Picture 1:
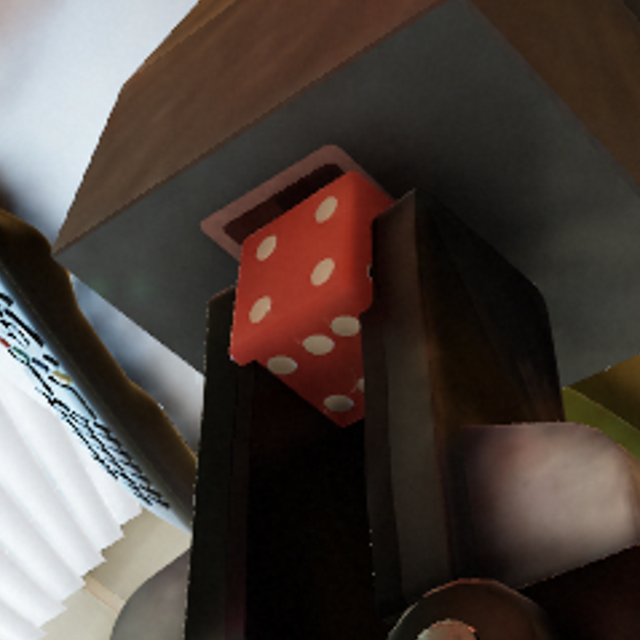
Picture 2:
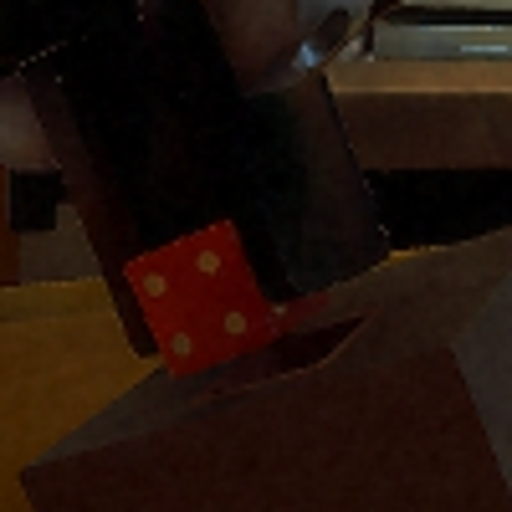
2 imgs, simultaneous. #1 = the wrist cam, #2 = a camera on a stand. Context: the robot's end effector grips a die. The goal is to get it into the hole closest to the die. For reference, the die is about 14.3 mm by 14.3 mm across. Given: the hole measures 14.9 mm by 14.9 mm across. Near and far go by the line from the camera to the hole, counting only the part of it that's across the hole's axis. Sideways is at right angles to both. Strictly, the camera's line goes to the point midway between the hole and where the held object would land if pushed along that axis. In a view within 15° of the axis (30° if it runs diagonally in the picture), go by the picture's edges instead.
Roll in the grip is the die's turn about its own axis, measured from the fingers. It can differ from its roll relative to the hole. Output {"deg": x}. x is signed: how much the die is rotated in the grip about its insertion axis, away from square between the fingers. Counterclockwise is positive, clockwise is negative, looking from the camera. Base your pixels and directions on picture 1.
{"deg": 4}

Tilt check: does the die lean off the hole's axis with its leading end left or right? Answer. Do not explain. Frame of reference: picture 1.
left

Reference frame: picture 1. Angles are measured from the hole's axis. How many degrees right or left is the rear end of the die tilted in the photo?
6° right.

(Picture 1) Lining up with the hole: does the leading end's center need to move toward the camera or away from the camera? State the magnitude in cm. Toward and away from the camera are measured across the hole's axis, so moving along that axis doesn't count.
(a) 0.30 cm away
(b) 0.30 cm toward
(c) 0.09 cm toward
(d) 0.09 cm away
a

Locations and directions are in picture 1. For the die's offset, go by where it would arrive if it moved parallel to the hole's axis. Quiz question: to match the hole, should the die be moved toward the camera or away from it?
Away from it

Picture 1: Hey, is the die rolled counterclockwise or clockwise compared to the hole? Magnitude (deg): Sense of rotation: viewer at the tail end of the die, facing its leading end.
0°
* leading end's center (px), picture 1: (347, 244)
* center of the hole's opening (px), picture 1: (326, 242)
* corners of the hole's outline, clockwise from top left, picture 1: (219, 228), (331, 160), (435, 257), (322, 315)
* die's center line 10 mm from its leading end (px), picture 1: (344, 327)
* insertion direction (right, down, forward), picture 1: [0.16, -0.64, 0.75]
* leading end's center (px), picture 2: (256, 341)
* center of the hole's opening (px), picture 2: (292, 352)
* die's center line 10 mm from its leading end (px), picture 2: (221, 262)
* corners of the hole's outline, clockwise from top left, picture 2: (205, 397), (268, 343), (373, 311), (319, 363)
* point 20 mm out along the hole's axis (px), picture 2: (225, 194)
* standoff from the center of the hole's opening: 0.26 cm
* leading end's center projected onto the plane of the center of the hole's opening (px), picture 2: (264, 361)
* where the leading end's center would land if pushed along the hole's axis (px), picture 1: (351, 224)
